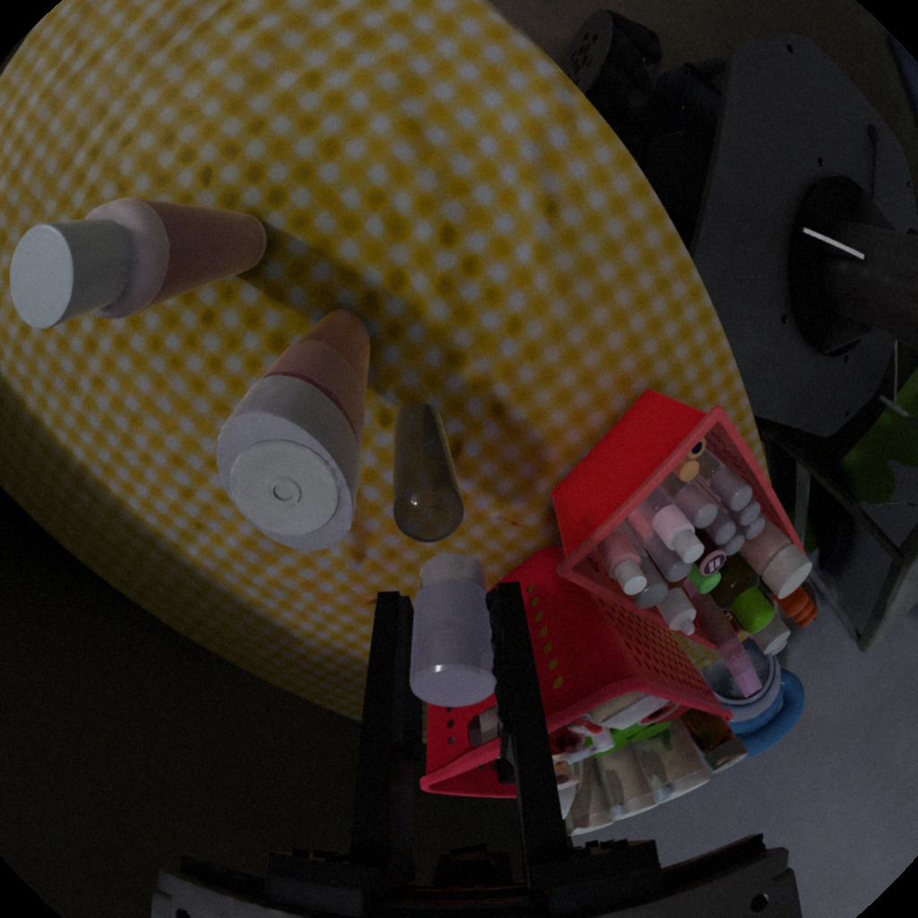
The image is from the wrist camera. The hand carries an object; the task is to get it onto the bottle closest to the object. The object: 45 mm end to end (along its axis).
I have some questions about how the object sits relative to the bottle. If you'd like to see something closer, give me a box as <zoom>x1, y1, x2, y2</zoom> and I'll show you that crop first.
<zoom>280, 410, 590, 720</zoom>
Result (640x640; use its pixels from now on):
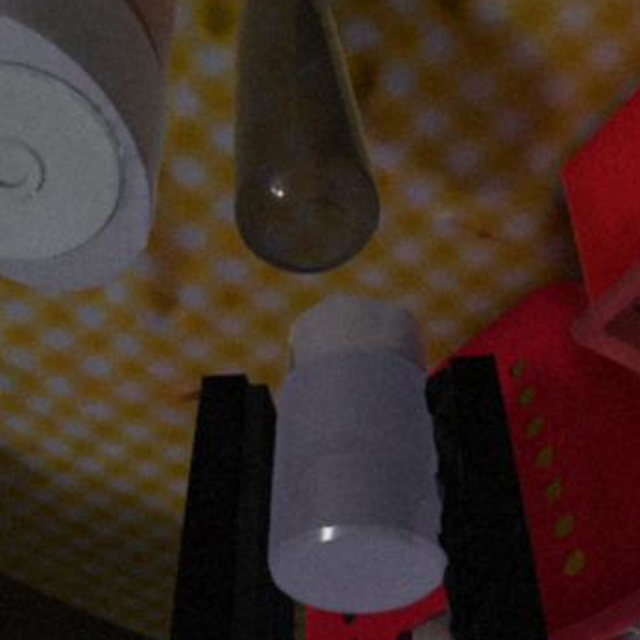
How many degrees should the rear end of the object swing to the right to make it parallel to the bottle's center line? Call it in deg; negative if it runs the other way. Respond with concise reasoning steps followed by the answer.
Leading end at x=357, y=345
30 mm back along its center line: x=357, y=490
If it were straight, that would be at x=383, y=490
The difference has a component of 25.9 px to the left
At about 6.92 px/mm, that's 25.9 / 6.92 = 3.7 mm
Its rear end leans asin(3.7 / 30) = 7° that way, so its leading end points to the right
Answer: 7
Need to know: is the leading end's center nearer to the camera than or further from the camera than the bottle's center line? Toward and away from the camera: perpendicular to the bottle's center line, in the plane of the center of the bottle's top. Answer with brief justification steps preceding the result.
Leading end at x=357, y=345, bottle at x=311, y=238
Gap along the axis ≈ 32.2 mm
Pushed straight on, it lands at x=336, y=228
Its miss has a component of 6.6 px nearer to the camera
Scale that way ≈ 3.89 px/mm
Offset = 6.6 / 3.89 = 1.7 mm
Answer: nearer
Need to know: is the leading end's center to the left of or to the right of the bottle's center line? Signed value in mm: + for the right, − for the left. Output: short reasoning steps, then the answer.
Leading end at x=357, y=345, bottle at x=311, y=238
Gap along the axis ≈ 32.2 mm
Pushed straight on, it lands at x=336, y=228
Its miss has a component of 26.4 px to the right
Scale that way ≈ 5.04 px/mm
Offset = 26.4 / 5.04 = 5.2 mm
Answer: 5.2
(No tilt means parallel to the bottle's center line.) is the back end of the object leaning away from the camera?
no
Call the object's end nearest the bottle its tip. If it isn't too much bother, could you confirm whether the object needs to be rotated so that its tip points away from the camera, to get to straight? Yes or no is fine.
No
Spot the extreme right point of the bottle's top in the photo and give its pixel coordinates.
x=356, y=231
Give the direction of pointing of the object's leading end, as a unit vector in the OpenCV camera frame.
[-0.01, -0.49, 0.87]
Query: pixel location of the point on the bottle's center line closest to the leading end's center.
x=327, y=356
